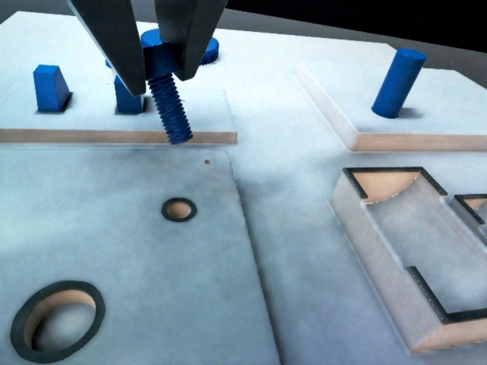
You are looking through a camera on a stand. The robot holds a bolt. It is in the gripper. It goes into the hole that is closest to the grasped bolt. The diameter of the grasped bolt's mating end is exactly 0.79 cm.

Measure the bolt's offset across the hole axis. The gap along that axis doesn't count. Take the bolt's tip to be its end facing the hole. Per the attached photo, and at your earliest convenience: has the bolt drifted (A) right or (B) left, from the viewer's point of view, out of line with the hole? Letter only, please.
A

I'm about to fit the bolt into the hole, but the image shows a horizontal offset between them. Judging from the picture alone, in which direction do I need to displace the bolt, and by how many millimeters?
Left, 0.7 mm.

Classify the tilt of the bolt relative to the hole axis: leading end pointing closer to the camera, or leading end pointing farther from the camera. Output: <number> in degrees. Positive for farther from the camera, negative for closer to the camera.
-19

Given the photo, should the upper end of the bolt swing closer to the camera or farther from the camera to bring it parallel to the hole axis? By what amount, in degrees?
closer, 19°

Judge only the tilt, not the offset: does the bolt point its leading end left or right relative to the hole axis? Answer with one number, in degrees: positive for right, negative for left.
19

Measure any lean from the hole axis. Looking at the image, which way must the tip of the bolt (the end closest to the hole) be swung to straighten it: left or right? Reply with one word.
left

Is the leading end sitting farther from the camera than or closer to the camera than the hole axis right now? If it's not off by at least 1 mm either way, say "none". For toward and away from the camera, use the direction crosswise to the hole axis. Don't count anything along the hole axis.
farther

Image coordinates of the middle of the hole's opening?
[179, 209]

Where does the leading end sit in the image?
[181, 139]

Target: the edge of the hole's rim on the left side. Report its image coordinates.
[166, 209]

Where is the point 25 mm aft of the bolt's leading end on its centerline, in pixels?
[152, 58]

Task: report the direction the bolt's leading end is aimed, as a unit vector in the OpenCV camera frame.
[0.25, 0.87, 0.42]

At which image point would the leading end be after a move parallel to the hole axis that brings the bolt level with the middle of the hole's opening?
[181, 204]

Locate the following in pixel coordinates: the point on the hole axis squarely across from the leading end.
[179, 144]

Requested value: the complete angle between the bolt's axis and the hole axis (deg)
27°
